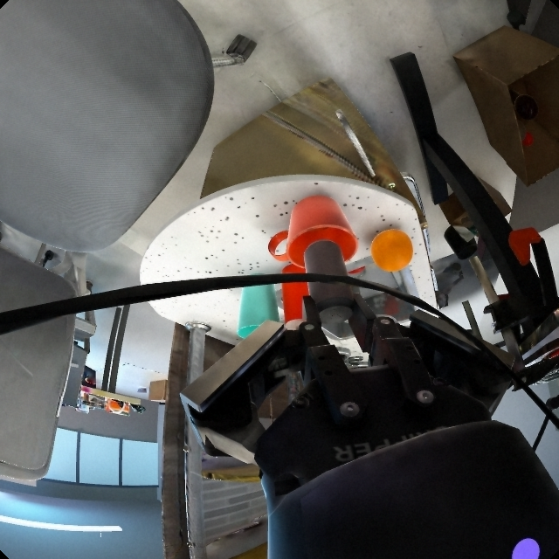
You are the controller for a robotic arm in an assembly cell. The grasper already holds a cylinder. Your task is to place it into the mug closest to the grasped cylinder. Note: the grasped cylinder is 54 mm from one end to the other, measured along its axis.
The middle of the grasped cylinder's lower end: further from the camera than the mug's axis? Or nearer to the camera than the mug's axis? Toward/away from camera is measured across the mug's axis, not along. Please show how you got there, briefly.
Leading end at [321, 250], mug at [322, 250]
Gap along the axis ≈ 11.2 mm
Pushed straight in, it lands at [319, 239]
Its miss has a component of 11.4 px nearer to the camera
Scale that way ≈ 0.81 px/mm
Offset = 11.4 / 0.81 = 14.1 mm
Final answer: nearer
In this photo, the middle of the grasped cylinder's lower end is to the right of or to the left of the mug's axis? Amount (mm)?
0.6 mm left
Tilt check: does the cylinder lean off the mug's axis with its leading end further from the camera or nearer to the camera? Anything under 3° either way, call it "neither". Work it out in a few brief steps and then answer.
Leading end at [321, 250]
50 mm back along its center line: [333, 309]
If it were straight, that would be at [331, 313]
The difference has a component of 3.1 px nearer to the camera
At about 0.65 px/mm, that's 3.1 / 0.65 = 4.8 mm
Its rear end leans asin(4.8 / 50) = 6° that way, so its leading end points further from the camera
Final answer: further
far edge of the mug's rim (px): [325, 268]
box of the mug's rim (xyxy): [288, 227, 355, 268]
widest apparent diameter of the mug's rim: 67 px
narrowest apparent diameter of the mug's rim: 41 px
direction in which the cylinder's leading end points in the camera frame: [-0.05, -0.79, 0.61]
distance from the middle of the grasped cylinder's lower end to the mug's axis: 14.1 mm
